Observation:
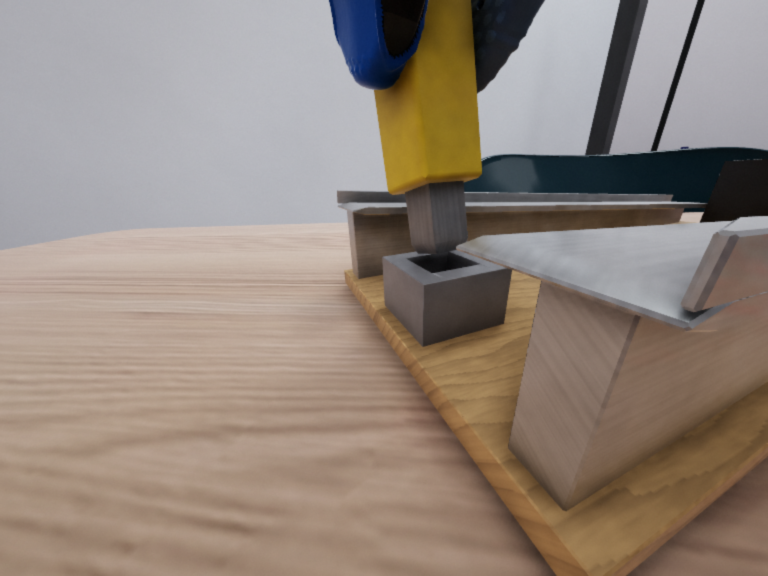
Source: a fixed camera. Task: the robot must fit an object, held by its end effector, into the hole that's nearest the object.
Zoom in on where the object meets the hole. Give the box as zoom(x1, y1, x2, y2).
zoom(340, 90, 580, 330)
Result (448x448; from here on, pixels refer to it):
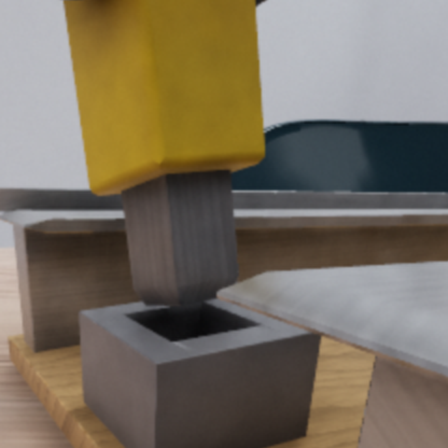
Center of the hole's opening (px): [189, 319]
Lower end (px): [186, 301]
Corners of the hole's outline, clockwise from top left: [126, 314], [201, 302], [258, 324], [173, 340]
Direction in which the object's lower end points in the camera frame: [0.15, 0.97, 0.21]
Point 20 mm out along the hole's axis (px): [194, 188]
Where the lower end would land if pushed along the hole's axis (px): [185, 319]
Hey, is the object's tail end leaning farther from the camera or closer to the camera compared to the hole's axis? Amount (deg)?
Farther, 9°
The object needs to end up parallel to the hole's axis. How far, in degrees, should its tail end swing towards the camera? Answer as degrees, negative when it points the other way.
9
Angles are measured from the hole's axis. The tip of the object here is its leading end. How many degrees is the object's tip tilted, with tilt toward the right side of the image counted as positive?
8°
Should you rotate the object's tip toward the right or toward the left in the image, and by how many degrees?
Toward the left, 8°
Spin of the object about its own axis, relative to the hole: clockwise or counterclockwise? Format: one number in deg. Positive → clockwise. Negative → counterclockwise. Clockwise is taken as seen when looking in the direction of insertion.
-7
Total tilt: 12°
